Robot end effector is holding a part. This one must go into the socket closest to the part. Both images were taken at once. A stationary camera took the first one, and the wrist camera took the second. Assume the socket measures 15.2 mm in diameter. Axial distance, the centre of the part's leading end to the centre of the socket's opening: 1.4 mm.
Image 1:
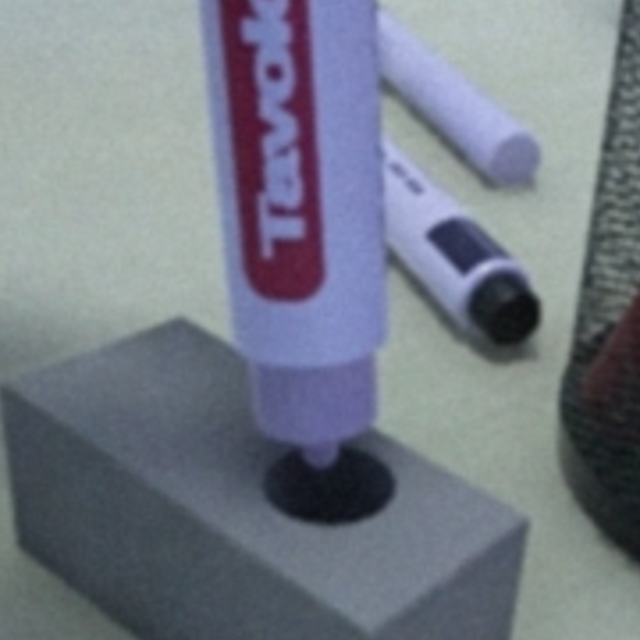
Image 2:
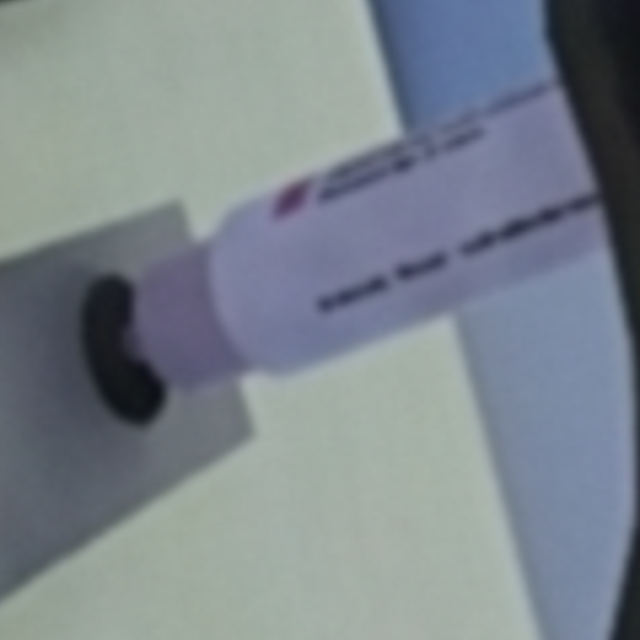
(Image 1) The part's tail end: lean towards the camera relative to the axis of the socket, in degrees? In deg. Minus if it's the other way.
-7

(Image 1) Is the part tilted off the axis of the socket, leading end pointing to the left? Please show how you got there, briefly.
Leading end at [321, 465]
50 mm back along its center line: [290, 25]
If it were straight, that would be at [342, 44]
The difference has a component of 54.6 px to the left
At about 10.63 px/mm, that's 54.6 / 10.63 = 5.1 mm
Its tail end leans asin(5.1 / 50) = 6° that way, so its leading end points to the right
So: no

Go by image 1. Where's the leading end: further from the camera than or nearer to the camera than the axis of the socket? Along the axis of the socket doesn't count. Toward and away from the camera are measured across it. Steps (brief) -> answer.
Image 1: leading end at [321, 465], socket at [330, 483]
Image 2: leading end at [129, 345], socket at [126, 349]
Let g be the gap along the axis, d the offset away from image 1's camera, and s the offset to the right in image 1
s ≈ -1.1 mm
In image 1 it looks 2.1 mm out along the axis: 0.79 g + 0.61 d = 2.1
In image 2 it looks 0.4 mm out along the axis: 0.88 g - 0.35 d + 0.33 s = 0.4
Solving: g = 1.5 mm, d = 1.5 mm
So: further
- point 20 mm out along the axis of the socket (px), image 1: [338, 336]
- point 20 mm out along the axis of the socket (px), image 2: [312, 277]
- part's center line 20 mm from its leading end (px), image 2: [299, 275]
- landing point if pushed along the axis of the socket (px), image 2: [115, 350]
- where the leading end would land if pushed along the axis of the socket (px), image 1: [320, 475]
